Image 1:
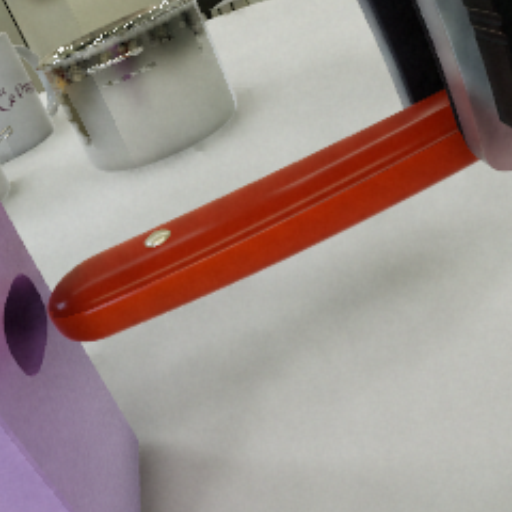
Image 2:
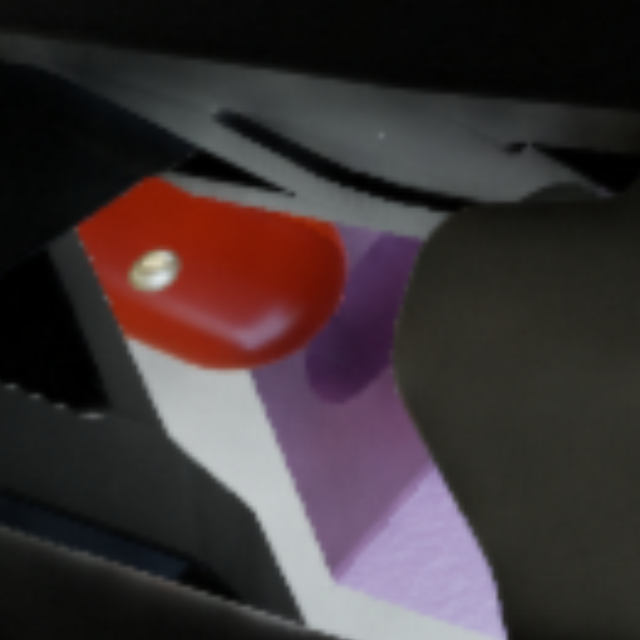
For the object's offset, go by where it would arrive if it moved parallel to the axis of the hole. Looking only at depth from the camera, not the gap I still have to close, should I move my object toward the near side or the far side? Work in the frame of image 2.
Toward the near side.

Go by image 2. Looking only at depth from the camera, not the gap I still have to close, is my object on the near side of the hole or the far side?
It's on the far side.

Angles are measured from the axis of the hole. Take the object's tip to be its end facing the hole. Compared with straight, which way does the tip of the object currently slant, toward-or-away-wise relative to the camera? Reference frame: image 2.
Away from the camera

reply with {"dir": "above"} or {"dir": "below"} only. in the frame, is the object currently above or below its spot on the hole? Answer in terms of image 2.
{"dir": "below"}

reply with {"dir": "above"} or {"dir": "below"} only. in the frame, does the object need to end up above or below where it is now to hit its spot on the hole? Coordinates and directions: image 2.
{"dir": "above"}
